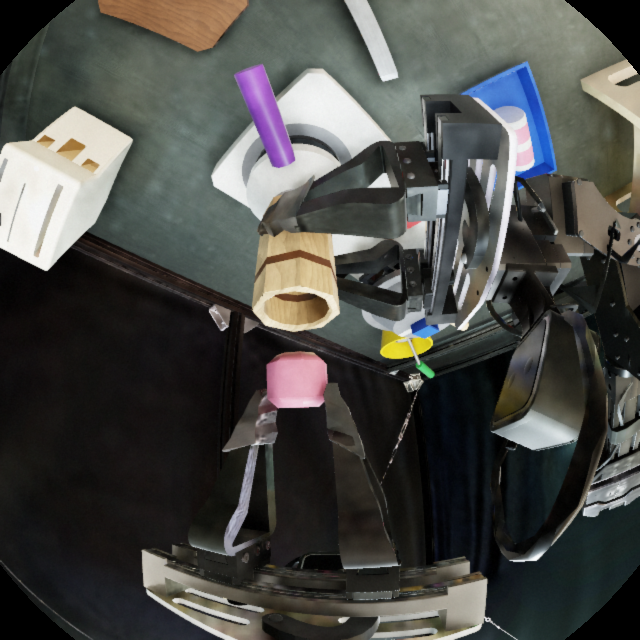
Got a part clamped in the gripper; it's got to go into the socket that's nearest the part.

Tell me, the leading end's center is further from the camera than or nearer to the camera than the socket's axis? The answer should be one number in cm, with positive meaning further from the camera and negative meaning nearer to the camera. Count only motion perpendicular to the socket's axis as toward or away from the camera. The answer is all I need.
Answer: 0.29
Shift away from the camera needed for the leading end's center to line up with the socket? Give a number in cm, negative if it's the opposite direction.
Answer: -0.29
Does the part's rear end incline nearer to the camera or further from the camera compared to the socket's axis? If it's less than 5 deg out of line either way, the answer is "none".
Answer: Further
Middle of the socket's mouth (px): [296, 312]
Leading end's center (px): [296, 355]
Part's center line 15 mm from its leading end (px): [297, 386]
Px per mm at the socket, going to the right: 2.0
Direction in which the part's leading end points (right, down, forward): [-0.05, -0.95, 0.31]
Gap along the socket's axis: 2.26 cm
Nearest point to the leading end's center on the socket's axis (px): [296, 353]
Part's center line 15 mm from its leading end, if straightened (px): [297, 385]
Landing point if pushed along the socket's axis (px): [296, 315]
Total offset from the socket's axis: 0.29 cm
